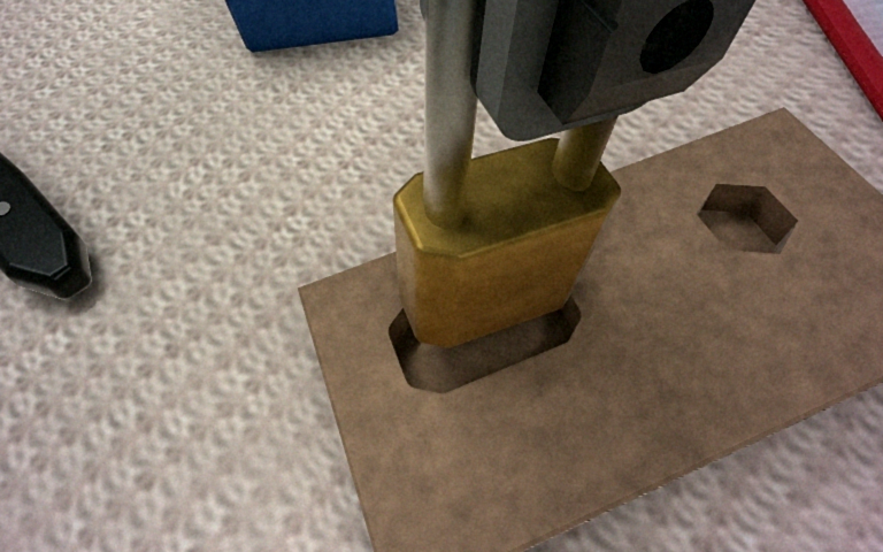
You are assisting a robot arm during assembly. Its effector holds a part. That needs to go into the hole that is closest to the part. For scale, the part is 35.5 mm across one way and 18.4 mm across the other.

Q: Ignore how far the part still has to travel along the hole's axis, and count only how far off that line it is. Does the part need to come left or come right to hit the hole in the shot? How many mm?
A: Left, 0.7 mm
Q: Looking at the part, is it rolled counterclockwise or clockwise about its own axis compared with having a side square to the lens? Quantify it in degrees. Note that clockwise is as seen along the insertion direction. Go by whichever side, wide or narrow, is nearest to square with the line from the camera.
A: Counterclockwise, 35 degrees
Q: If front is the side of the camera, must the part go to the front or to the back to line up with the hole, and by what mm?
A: To the front, 5.6 mm.
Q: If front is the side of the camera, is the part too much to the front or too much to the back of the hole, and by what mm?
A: Too much to the back, 5.6 mm.
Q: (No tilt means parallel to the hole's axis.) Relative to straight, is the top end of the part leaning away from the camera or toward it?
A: It leans 2 degrees away from the camera.
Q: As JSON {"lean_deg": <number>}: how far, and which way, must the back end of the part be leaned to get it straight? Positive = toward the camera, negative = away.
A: {"lean_deg": 2}
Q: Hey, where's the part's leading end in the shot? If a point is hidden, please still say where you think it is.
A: (487, 292)
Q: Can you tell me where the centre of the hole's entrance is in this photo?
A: (484, 322)
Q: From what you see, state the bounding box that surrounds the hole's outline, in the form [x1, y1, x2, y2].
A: [389, 261, 580, 391]
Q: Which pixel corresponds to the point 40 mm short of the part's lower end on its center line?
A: (518, 151)
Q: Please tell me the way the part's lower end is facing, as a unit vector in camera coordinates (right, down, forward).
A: [-0.03, 0.53, 0.85]
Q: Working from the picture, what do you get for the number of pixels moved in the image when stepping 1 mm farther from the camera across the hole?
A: 4.4
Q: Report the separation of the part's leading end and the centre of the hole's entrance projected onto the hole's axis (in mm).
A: 2.6 mm
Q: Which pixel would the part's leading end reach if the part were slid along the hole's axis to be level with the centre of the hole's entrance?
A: (487, 298)
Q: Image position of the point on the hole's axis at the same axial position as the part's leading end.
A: (484, 316)
